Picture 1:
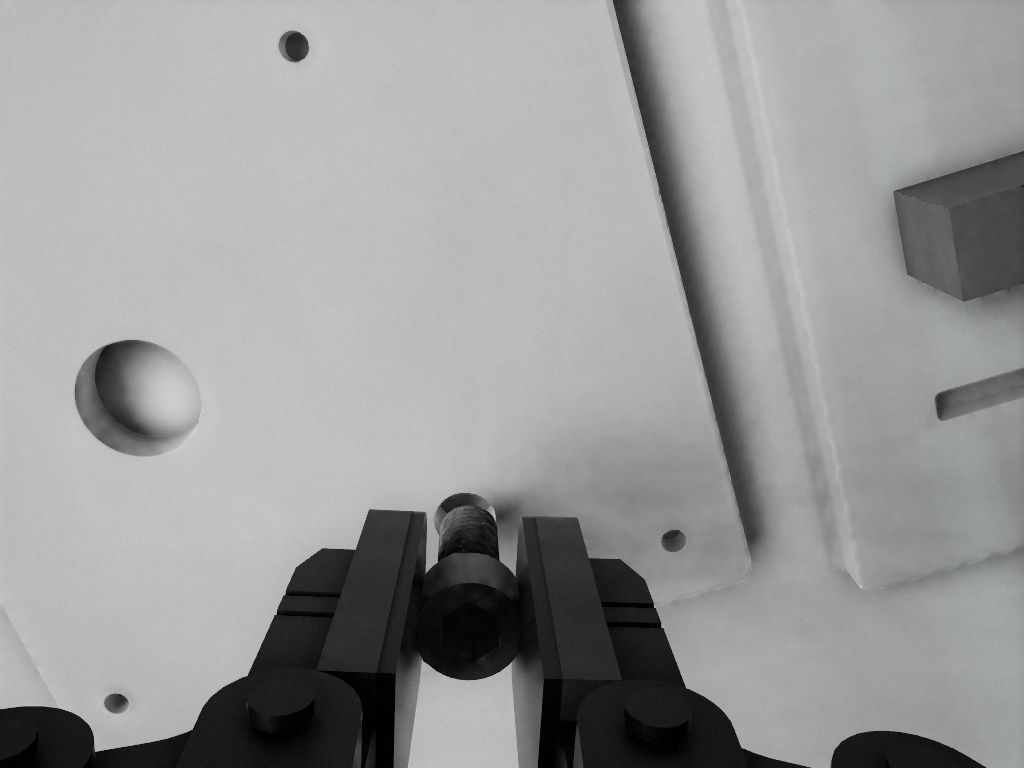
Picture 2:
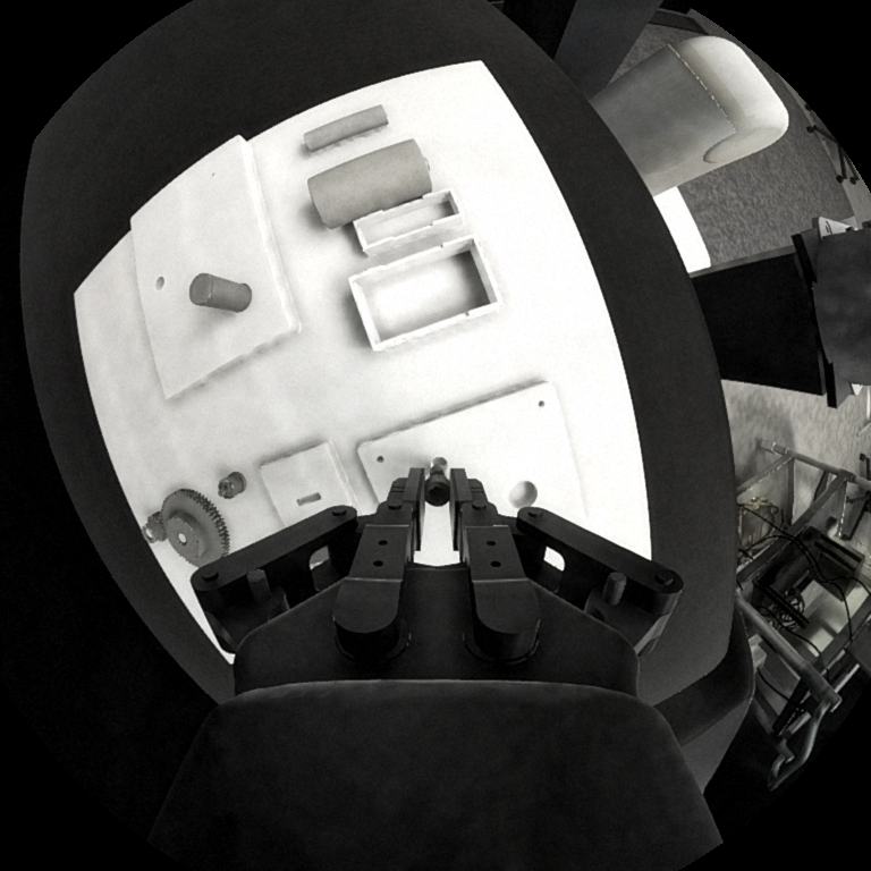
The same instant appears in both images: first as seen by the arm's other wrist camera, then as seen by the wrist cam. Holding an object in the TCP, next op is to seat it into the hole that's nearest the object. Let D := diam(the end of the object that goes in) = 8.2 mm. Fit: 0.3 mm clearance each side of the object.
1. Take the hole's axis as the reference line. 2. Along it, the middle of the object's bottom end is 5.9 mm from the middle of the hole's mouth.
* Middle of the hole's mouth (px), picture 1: [465, 520]
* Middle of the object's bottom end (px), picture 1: [468, 529]
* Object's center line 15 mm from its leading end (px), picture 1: [468, 578]
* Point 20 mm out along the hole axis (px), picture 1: [465, 591]
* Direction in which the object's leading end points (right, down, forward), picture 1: [-0.05, -0.27, 0.96]
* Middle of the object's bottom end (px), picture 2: [438, 471]
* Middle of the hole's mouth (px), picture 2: [439, 464]
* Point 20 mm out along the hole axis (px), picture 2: [438, 477]
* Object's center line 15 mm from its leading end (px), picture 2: [437, 482]
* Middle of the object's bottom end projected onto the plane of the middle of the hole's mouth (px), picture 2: [438, 467]
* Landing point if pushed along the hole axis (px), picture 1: [468, 511]
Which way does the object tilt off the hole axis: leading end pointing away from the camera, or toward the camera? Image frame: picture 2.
Toward
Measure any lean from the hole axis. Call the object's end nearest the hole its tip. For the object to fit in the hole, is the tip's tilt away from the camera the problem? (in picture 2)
No
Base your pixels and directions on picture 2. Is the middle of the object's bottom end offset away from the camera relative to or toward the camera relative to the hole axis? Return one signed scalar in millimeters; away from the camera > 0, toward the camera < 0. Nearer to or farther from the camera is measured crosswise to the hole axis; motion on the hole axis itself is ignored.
1.6
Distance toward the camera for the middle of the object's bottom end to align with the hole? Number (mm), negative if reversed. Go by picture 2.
1.6
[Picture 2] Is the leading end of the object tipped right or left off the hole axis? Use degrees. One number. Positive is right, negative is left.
0
